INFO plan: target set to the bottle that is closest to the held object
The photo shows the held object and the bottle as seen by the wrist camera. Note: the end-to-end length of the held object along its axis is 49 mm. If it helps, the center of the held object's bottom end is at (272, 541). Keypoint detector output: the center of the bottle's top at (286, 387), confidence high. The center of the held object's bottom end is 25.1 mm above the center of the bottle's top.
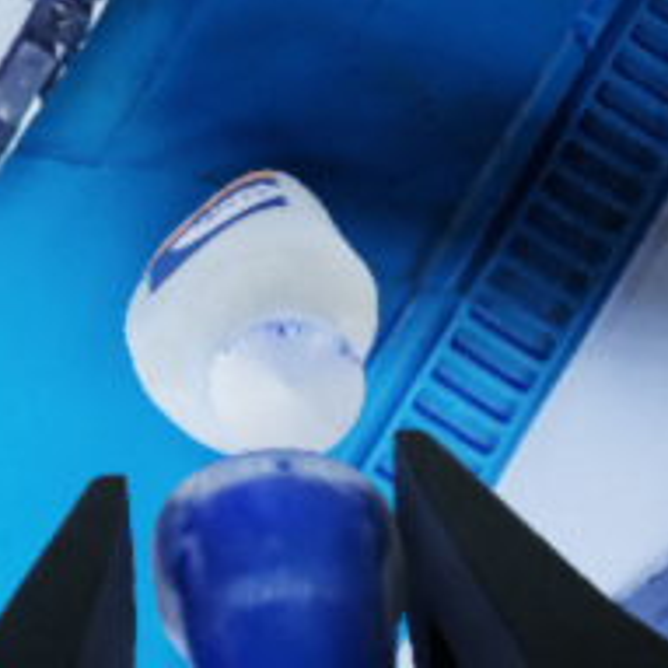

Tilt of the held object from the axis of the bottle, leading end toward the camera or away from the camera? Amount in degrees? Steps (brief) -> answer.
If it were straight, the held object would be seen about 25° from end-on
It's seen about 45° from end-on
Its back end leans 45 - 25 = 20° away from the camera, so its leading end points toward the camera
Final answer: 20° toward

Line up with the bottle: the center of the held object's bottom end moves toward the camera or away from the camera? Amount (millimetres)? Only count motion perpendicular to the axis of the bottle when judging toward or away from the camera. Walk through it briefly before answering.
Leading end at (272, 541), bottle at (286, 387)
Gap along the axis ≈ 25.1 mm
Pushed straight on, it lands at (257, 436)
Its miss has a component of 43.0 px away from the camera
Scale that way ≈ 9.01 px/mm
Offset = 43.0 / 9.01 = 4.8 mm
Final answer: 4.8 mm toward
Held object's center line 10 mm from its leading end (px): (289, 637)
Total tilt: 20°
